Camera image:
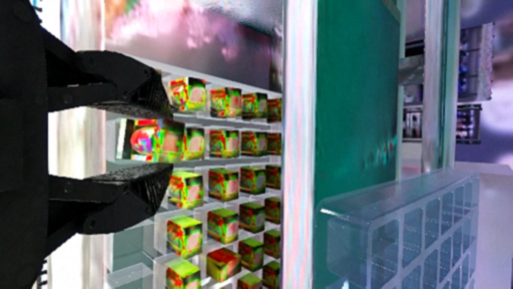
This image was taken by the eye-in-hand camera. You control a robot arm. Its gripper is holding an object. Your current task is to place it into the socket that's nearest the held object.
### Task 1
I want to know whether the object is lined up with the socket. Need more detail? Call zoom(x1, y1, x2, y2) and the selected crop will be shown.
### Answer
zoom(80, 80, 190, 190)
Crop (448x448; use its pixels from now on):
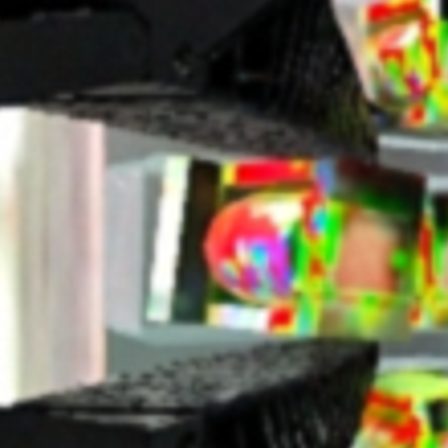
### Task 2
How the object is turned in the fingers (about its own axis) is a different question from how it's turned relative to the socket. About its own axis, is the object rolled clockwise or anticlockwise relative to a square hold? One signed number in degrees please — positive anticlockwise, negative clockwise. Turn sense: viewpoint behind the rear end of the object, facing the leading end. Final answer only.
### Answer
-7.3
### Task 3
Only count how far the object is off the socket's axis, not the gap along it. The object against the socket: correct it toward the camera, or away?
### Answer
away
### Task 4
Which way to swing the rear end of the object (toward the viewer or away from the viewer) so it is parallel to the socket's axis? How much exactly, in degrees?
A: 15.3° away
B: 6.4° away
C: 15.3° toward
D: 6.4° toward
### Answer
D
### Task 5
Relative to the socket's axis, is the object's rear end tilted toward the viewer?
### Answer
No
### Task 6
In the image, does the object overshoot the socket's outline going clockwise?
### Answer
Yes.
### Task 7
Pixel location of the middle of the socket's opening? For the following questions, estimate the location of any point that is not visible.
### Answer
[241, 251]
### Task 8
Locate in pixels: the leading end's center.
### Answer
[230, 249]
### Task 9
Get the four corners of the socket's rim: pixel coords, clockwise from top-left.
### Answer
[144, 152], [331, 167], [327, 339], [139, 347]
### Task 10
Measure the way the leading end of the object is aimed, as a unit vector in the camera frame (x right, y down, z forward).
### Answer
[-0.80, -0.02, 0.60]
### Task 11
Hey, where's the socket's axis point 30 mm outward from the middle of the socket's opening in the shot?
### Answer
[301, 255]
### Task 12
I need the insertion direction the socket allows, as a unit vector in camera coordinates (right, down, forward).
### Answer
[-0.73, -0.03, 0.69]
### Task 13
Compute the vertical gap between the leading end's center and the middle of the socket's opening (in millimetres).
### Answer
5.6
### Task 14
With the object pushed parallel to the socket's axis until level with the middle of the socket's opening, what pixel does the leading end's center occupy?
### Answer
[220, 248]
